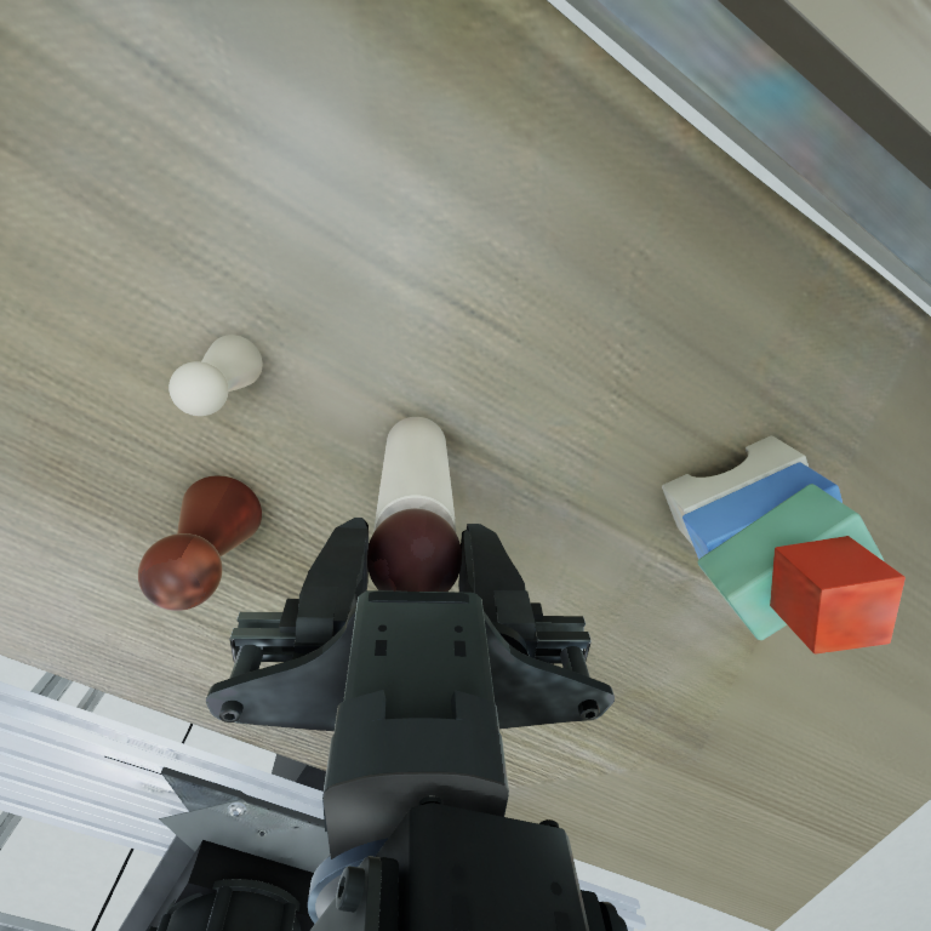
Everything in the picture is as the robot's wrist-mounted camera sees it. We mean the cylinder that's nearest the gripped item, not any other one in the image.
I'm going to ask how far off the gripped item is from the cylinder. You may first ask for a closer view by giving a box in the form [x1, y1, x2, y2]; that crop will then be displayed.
[320, 420, 500, 600]
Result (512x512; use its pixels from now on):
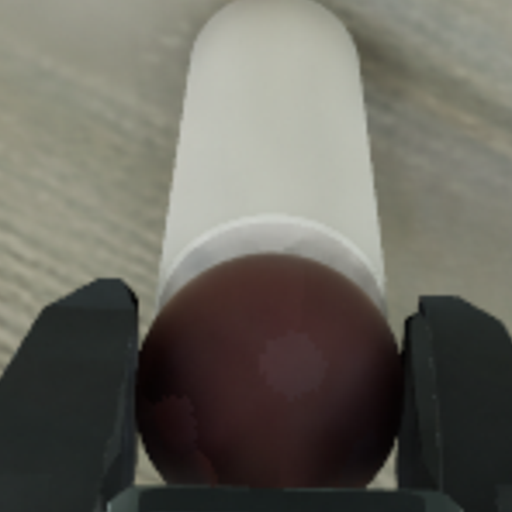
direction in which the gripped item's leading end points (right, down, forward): [-0.07, -0.37, 0.93]
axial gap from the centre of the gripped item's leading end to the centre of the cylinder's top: 0.0008 m
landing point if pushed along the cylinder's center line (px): [271, 348]

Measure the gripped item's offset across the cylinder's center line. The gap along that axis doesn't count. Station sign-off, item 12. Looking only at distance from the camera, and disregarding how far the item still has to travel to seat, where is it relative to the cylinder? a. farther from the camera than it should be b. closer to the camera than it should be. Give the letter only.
a
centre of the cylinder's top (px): [271, 325]
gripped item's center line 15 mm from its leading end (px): [269, 414]
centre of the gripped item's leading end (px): [271, 351]
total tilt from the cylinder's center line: 1°
